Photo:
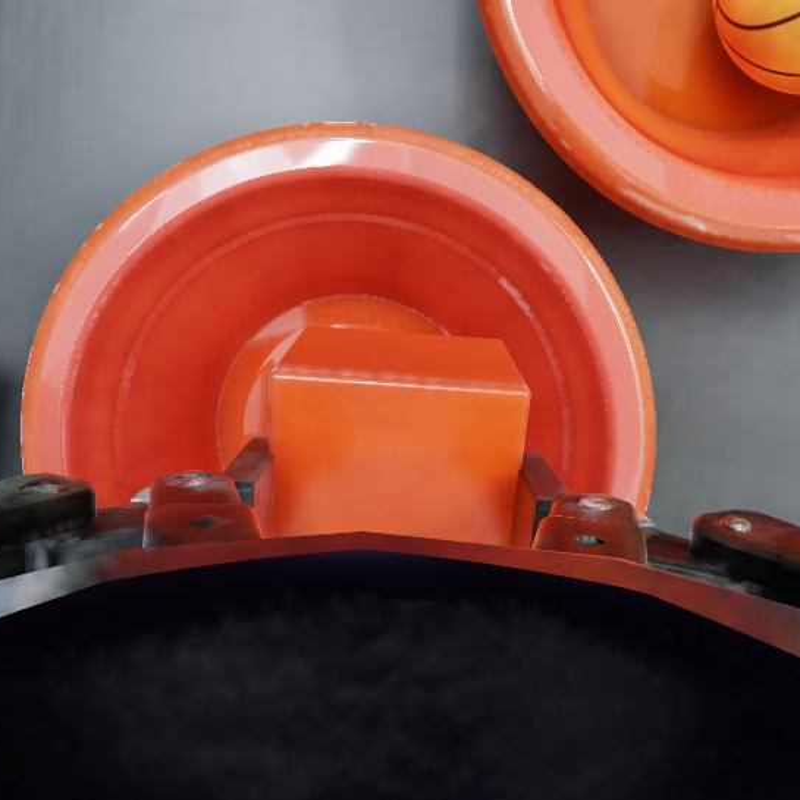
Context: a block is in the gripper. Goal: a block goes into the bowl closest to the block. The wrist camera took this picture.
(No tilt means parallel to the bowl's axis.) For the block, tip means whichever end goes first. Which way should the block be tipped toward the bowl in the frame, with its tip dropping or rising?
dropping

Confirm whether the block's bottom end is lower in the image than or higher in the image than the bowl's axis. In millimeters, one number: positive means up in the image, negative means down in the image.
+11.2

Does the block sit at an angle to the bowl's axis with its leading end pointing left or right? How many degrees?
1° right

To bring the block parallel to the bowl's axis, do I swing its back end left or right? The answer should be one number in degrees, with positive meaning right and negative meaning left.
+1
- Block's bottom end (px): [397, 427]
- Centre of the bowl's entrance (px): [340, 458]
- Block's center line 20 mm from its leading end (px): [395, 455]
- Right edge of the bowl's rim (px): [610, 458]
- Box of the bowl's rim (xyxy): [72, 179, 608, 705]
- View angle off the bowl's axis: 10°
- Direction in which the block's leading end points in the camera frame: [0.02, -0.36, 0.93]
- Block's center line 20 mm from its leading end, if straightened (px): [397, 438]
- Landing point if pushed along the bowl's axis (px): [397, 418]
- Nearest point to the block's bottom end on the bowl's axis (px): [334, 473]
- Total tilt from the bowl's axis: 11°
